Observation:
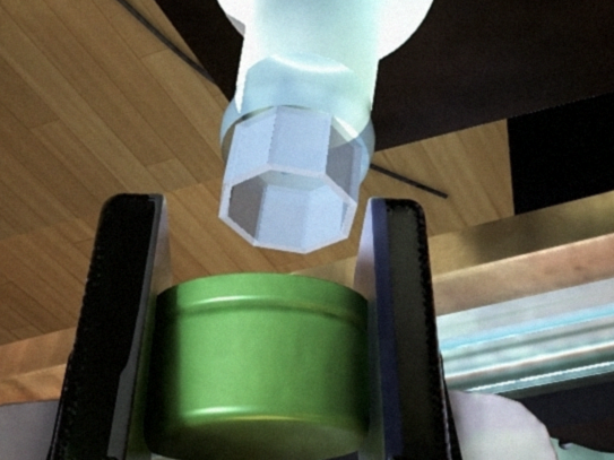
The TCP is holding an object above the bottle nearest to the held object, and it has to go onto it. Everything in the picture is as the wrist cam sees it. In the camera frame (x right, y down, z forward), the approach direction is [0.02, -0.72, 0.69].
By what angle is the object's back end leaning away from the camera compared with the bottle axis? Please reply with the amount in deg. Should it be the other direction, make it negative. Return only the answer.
13

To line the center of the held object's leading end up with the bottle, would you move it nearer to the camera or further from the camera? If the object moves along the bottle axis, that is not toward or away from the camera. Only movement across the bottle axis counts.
further

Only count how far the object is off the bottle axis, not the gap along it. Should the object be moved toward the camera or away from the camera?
away from the camera

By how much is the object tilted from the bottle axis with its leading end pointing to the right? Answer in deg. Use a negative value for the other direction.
-6

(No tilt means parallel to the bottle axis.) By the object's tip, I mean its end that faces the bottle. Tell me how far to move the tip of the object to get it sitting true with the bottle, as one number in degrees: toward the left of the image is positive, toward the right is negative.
-6°

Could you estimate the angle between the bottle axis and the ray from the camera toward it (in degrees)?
51

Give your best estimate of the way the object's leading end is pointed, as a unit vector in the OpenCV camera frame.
[-0.04, -0.86, 0.50]

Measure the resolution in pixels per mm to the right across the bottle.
6.4

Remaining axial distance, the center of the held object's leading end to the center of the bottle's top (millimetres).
26.8 mm

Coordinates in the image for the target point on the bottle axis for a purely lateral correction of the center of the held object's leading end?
(264, 364)

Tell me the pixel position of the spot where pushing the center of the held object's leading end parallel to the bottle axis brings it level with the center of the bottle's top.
(287, 156)
